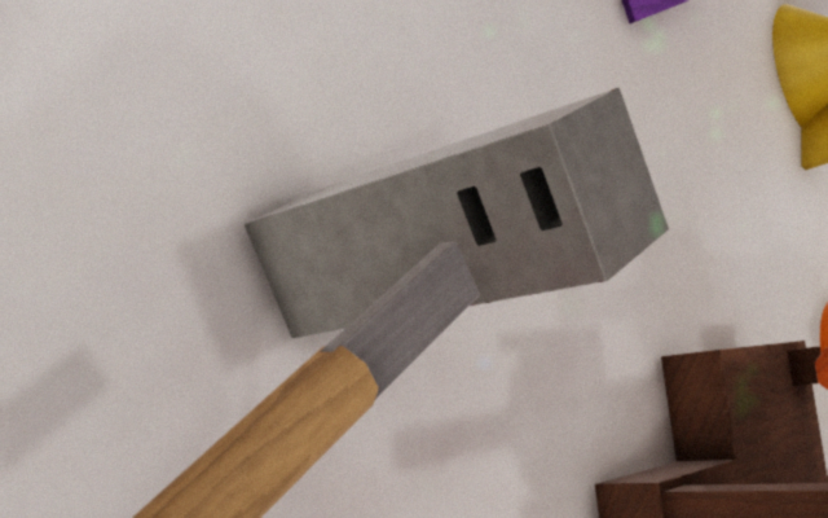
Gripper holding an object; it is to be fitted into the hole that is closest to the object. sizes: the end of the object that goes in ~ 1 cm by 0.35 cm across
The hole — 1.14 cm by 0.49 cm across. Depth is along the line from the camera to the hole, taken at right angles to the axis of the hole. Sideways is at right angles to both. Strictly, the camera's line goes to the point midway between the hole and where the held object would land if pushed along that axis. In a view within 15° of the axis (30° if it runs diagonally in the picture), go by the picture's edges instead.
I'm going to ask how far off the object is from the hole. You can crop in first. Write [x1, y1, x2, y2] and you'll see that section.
[300, 140, 620, 460]
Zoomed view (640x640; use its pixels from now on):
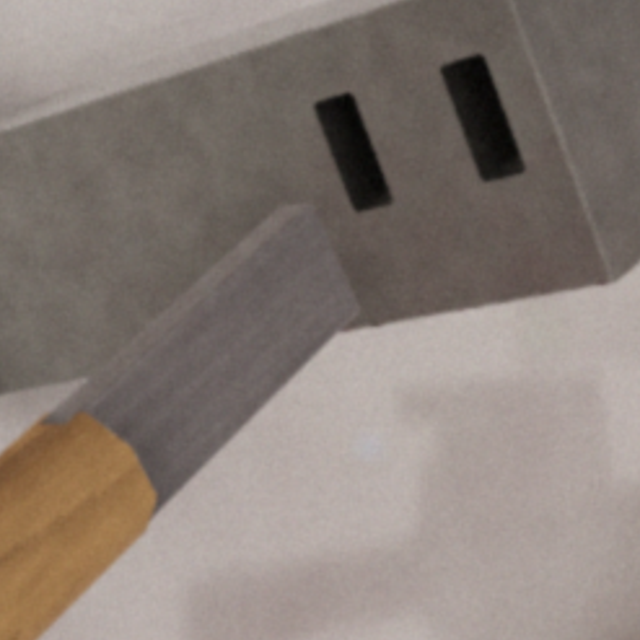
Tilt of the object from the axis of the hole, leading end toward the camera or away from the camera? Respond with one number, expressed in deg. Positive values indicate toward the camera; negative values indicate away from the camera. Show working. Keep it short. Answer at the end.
If it were straight, the object would be seen about 42° from end-on
It's seen about 50° from end-on
Its rear end leans 50 - 42 = 8° away from the camera, so its leading end points toward the camera
Answer: 8
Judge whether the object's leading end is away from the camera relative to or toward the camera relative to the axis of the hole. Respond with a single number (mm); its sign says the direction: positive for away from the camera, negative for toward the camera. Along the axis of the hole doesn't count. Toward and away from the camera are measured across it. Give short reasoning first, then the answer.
Leading end at [322, 256], hole at [482, 118]
Gap along the axis ≈ 28.5 mm
Pushed straight in, it lands at [498, 141]
Its miss has a component of 1.4 px toward the camera
Scale that way ≈ 9.22 px/mm
Offset = 1.4 / 9.22 = 0.2 mm
Answer: -0.2
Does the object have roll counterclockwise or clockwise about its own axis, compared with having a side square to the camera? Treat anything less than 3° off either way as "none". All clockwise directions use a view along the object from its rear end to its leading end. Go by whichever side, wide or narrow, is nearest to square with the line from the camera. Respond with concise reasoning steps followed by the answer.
Across its leading end, its midline runs from [297, 202] to [347, 310]
Square to the camera, that would run from [278, 210] to [366, 302]
So it's rolled about 28° clockwise
Answer: clockwise
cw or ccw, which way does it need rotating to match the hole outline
ccw
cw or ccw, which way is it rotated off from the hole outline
cw
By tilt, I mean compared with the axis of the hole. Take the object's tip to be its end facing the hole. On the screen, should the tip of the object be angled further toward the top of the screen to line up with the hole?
No
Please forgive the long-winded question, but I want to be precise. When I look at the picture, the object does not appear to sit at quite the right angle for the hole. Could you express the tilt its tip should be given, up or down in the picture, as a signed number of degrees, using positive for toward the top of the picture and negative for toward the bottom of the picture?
-8°
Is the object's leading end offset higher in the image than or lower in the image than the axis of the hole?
lower
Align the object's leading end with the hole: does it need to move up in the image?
yes
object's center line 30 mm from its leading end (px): [80, 486]
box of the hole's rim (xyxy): [438, 53, 526, 182]
